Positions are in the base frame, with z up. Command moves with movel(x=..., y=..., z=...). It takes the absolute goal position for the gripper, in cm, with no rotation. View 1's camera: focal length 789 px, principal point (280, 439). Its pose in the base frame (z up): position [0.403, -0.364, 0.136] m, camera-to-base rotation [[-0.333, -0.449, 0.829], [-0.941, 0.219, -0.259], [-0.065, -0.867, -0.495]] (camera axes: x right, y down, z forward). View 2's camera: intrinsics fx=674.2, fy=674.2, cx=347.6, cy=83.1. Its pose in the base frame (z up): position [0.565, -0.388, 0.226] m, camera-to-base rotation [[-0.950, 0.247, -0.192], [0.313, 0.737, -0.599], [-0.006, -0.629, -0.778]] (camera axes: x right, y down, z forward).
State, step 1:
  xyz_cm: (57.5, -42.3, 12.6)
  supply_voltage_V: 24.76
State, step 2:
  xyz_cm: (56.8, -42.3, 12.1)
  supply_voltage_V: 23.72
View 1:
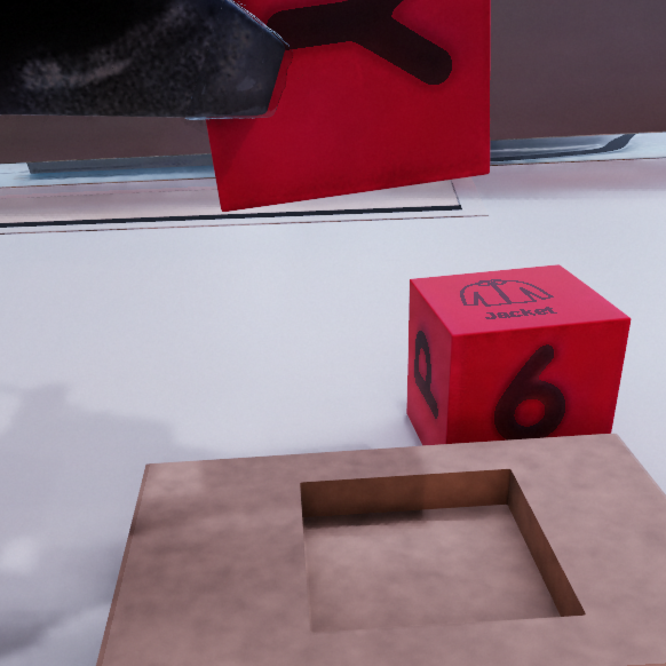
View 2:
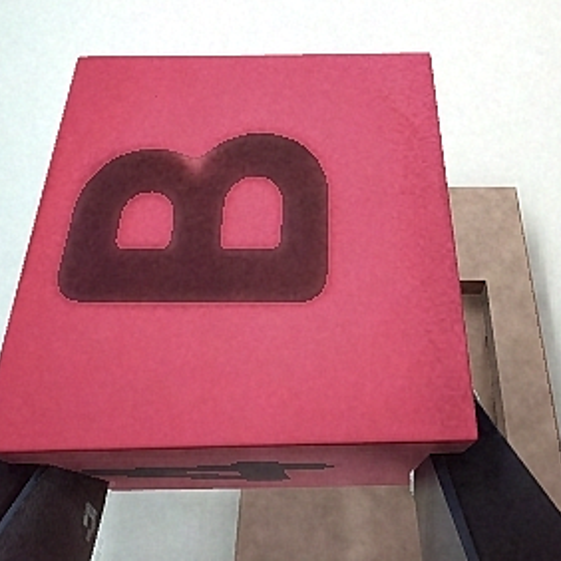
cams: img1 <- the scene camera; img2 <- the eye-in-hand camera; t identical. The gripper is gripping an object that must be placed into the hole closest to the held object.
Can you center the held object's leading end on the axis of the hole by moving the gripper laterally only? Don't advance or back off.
movel(x=53.7, y=-42.8, z=12.1)
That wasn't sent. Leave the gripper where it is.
movel(x=56.8, y=-42.3, z=12.1)
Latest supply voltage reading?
23.72 V
